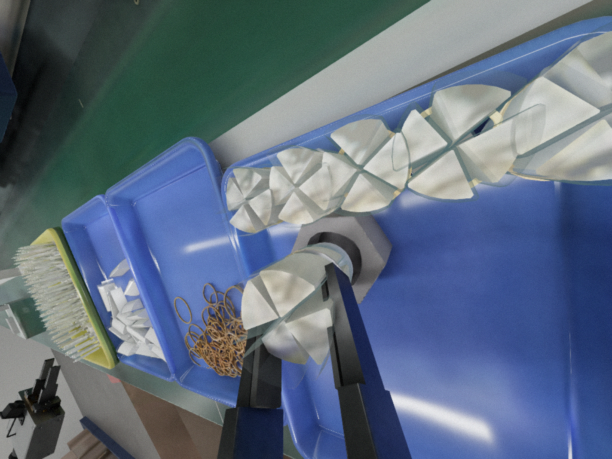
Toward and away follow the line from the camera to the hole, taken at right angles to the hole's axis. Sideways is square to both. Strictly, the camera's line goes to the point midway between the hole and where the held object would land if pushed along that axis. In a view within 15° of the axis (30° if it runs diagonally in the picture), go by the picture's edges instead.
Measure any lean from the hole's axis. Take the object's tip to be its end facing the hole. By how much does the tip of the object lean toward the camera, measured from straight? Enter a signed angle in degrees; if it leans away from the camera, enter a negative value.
-10°
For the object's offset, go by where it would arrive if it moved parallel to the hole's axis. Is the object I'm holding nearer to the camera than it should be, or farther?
It's farther than it should be.
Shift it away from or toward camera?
Toward
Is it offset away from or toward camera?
Away
